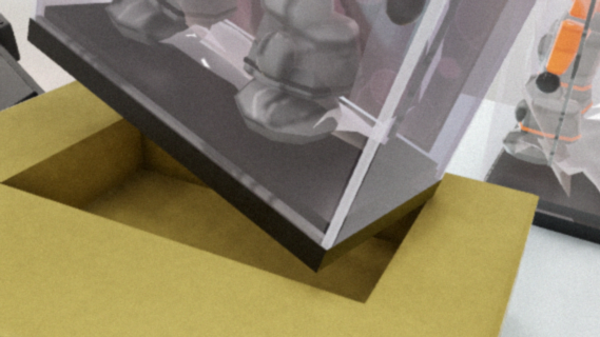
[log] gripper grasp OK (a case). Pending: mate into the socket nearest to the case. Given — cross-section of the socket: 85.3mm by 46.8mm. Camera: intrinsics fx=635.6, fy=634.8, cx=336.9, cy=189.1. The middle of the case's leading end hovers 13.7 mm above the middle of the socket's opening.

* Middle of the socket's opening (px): (226, 185)
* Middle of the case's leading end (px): (235, 120)
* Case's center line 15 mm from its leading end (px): (253, 61)
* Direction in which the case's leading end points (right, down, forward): [-0.34, 0.78, 0.52]
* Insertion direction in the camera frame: [-0.07, 0.86, 0.50]
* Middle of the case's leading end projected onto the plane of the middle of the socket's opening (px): (235, 174)

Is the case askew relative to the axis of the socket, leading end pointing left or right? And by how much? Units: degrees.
15.3 degrees left

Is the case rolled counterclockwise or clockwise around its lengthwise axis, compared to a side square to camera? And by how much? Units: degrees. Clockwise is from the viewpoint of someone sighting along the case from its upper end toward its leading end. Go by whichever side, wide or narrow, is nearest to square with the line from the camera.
35.7 degrees clockwise

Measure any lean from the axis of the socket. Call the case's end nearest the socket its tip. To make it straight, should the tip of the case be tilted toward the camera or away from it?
The tip should be tilted 5.7° toward the camera.

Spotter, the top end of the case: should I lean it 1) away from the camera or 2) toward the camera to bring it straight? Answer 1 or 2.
1

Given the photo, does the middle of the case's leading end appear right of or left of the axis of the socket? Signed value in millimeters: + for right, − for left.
2.2

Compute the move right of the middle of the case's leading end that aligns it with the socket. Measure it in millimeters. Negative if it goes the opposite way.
-2.2

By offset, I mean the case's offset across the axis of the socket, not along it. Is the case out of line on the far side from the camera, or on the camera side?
On the far side from the camera, 5.4 mm.

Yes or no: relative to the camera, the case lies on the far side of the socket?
Yes

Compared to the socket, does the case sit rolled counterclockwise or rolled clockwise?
Clockwise
